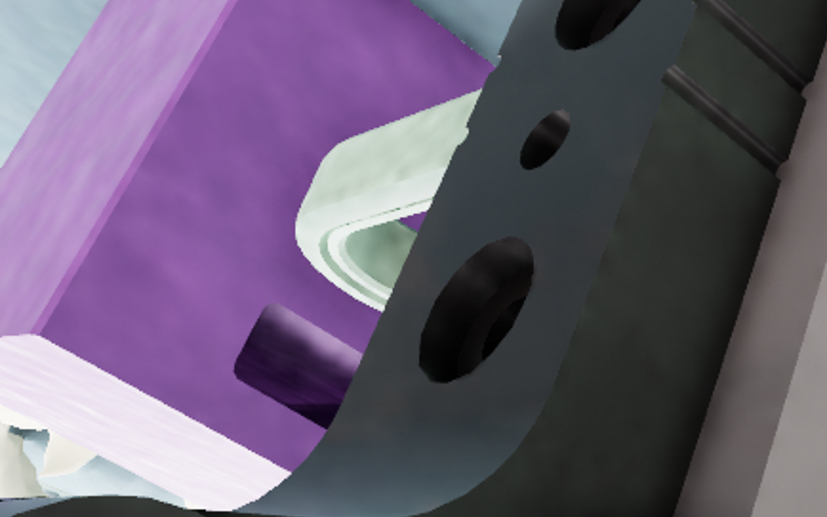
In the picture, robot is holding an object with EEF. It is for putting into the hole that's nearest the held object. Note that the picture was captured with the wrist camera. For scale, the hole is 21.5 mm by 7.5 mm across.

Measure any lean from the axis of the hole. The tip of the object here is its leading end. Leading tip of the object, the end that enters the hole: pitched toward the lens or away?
Toward the lens

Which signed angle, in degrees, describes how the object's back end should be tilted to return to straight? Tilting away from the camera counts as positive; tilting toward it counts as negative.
-4°

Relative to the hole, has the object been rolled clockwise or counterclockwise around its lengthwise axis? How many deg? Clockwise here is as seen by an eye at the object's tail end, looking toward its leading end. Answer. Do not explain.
counterclockwise, 1°

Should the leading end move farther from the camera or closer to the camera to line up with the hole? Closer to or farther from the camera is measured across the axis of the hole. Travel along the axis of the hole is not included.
farther

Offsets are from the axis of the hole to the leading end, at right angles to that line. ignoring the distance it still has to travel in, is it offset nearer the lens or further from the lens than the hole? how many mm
nearer the lens, 7.4 mm

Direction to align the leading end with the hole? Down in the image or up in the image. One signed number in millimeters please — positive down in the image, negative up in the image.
11.0

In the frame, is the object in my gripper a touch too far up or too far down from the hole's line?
up

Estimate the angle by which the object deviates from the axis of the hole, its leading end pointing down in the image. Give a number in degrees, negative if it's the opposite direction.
5

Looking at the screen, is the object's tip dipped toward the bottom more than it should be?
Yes
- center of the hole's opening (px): (346, 392)
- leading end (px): (360, 259)
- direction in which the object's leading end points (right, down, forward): [-0.71, 0.21, 0.67]

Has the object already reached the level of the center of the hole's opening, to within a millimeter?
no
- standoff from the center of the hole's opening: 16.3 mm
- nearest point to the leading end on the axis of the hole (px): (445, 391)
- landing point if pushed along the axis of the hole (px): (266, 271)
